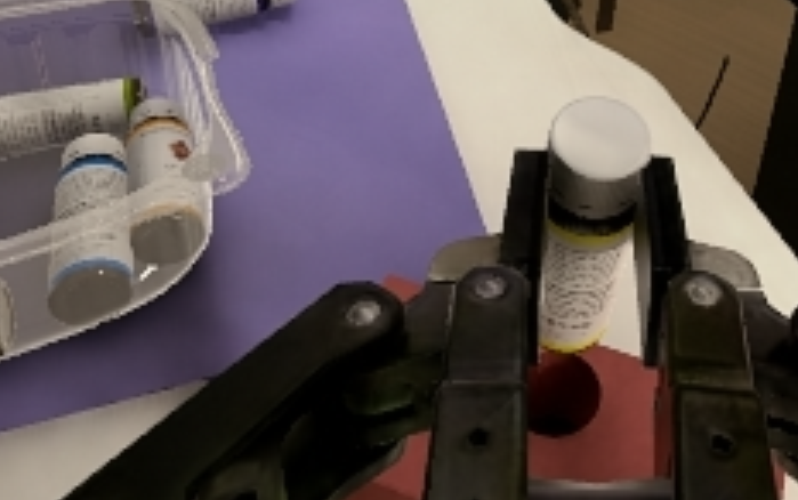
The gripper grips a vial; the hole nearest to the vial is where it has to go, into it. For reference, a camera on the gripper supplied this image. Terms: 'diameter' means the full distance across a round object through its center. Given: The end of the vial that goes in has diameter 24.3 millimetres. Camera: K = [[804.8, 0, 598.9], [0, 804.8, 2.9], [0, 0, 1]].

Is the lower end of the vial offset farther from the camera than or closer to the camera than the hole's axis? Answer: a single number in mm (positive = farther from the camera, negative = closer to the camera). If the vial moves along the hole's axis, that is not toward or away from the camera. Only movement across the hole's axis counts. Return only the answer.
10
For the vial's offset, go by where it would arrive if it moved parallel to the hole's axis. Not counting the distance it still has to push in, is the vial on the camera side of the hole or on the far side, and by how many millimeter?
On the far side, 10 mm.
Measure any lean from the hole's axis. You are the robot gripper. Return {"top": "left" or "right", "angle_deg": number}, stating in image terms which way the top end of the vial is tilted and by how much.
{"top": "right", "angle_deg": 3}
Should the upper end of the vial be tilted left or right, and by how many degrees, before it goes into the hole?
Left, 3 degrees
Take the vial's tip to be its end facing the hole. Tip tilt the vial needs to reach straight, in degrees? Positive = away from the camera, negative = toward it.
-14°
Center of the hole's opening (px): (554, 391)
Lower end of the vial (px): (564, 312)
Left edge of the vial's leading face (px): (520, 307)
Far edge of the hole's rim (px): (558, 350)
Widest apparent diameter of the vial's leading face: 88 px
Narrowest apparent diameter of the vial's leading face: 84 px
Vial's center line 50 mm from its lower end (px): (585, 212)
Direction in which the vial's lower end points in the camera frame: [-0.12, 0.72, 0.69]
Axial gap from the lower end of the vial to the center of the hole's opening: 20 mm
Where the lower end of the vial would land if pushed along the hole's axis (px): (560, 360)
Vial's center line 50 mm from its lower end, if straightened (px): (577, 169)
